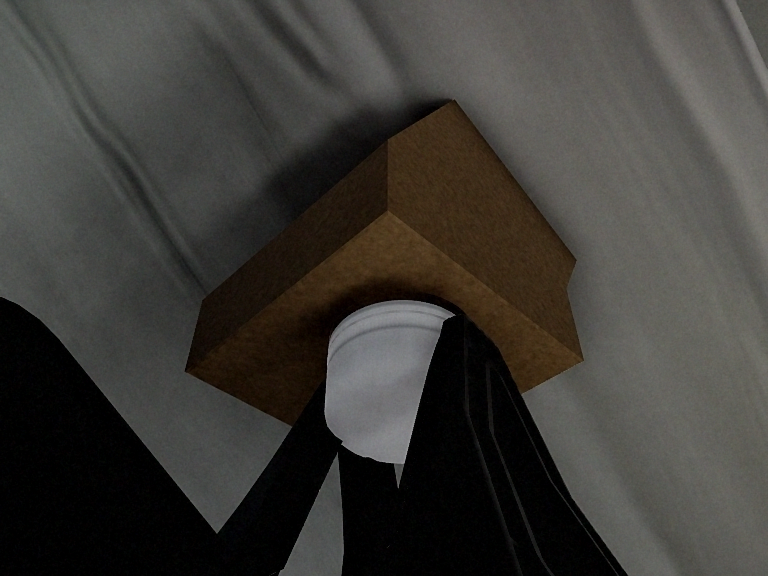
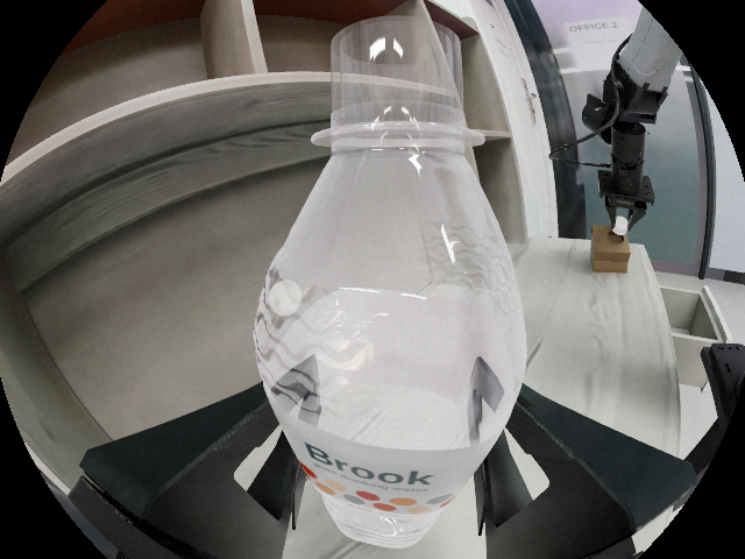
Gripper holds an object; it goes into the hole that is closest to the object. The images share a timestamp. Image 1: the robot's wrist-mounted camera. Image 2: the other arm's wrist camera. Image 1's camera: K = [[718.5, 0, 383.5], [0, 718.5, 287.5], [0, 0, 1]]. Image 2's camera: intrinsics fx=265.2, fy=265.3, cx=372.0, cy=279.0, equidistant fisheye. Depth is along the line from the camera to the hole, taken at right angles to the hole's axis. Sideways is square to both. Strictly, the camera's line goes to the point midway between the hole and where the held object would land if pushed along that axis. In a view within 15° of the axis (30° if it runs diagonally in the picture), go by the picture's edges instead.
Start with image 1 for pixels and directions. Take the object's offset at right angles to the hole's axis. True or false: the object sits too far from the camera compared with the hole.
False

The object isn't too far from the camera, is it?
No, it isn't.

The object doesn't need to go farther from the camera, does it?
Yes, it does.
